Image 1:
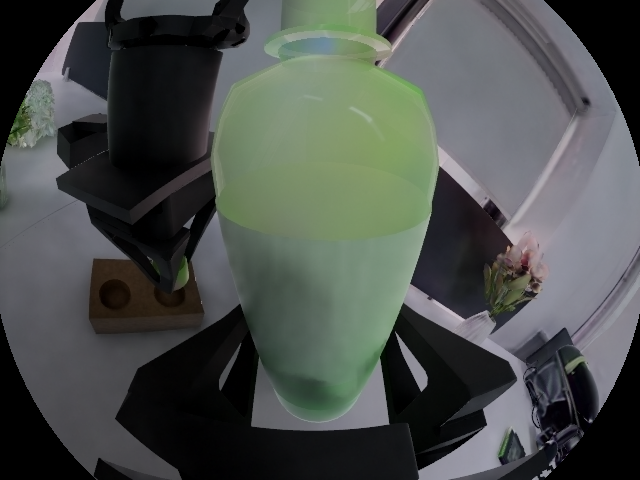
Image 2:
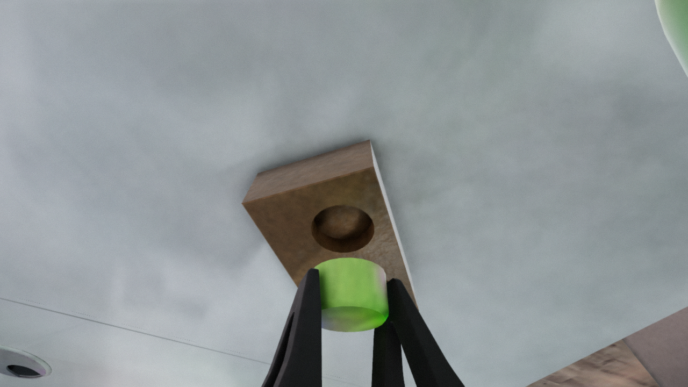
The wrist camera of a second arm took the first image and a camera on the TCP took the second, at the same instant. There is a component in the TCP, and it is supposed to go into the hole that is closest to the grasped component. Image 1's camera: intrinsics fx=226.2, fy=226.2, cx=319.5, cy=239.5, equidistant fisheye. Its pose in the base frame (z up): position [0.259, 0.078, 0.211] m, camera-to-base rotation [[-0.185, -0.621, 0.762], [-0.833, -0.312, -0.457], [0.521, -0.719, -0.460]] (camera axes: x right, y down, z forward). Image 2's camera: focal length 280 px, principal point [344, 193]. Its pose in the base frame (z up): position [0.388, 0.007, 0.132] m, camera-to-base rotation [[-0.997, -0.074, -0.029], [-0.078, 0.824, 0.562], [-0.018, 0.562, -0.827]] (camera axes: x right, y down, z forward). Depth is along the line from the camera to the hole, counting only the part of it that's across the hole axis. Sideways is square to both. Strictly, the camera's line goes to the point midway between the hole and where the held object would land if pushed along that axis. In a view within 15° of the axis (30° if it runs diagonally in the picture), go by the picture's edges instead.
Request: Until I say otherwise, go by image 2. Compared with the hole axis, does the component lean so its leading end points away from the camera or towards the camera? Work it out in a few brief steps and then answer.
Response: Leading end at [348, 276]
10 mm back along its center line: [348, 301]
If it were straight, that would be at [347, 298]
The difference has a component of 3.6 px away from the camera
At about 1.62 px/mm, that's 3.6 / 1.62 = 2.2 mm
Its rear end leans asin(2.2 / 10) = 13° that way, so its leading end points towards the camera
Answer: towards
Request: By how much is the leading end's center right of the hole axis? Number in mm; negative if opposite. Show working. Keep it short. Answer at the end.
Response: Leading end at [348, 276], hole at [342, 230]
Gap along the axis ≈ 28.1 mm
Pushed straight in, it lands at [348, 230]
Its miss has a component of 5.7 px right
Scale that way ≈ 2.04 px/mm
Offset = 5.7 / 2.04 = 2.8 mm
Answer: 2.8
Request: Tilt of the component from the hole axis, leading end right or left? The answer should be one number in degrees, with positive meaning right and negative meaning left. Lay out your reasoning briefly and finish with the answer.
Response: Leading end at [348, 276]
10 mm back along its center line: [348, 301]
If it were straight, that would be at [347, 298]
The difference has a component of 0.3 px right
At about 2.64 px/mm, that's 0.3 / 2.64 = 0.1 mm
Its rear end leans asin(0.1 / 10) = 1° that way, so its leading end points left
Answer: -1
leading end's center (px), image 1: [171, 276]
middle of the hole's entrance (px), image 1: [169, 292]
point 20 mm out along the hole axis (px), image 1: [171, 279]
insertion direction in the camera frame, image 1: [-0.52, 0.72, 0.46]
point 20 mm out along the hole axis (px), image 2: [341, 261]
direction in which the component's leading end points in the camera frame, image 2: [0.01, -0.73, 0.68]
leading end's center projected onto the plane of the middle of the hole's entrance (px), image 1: [169, 295]
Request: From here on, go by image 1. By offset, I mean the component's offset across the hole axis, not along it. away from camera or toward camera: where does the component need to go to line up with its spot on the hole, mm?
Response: away from camera, 2.8 mm
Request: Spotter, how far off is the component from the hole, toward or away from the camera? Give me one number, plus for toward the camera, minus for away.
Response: +2.8 mm
